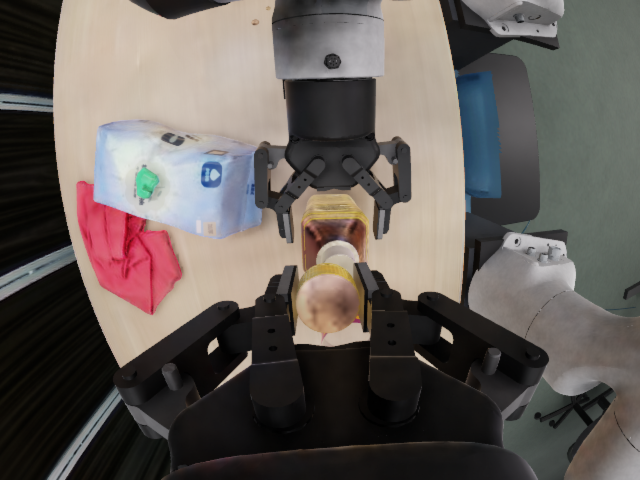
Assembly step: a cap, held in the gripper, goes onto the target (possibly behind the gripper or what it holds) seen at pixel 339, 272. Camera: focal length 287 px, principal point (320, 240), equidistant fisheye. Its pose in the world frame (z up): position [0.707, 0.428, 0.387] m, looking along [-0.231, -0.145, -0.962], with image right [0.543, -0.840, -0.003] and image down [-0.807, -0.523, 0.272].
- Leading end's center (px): (326, 291)
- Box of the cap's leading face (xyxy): [297, 262, 355, 317]
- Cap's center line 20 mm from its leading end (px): (327, 303)
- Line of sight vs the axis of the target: 23 degrees
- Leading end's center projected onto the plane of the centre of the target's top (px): (325, 267)

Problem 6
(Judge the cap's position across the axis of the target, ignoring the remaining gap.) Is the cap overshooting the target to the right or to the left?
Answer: left

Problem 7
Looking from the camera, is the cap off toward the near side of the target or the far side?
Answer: Near side

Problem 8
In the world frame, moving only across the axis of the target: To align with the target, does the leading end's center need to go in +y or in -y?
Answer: -y

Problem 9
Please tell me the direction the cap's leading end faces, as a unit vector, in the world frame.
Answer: [-0.14, -0.08, -0.99]

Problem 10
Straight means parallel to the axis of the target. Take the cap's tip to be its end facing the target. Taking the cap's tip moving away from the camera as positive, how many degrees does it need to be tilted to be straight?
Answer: -9°

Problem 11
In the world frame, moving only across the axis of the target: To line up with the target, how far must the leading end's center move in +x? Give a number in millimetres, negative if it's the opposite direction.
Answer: 2.2

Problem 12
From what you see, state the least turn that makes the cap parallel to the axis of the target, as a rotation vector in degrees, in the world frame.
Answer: [5, -8, 0]
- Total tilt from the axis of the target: 9 degrees
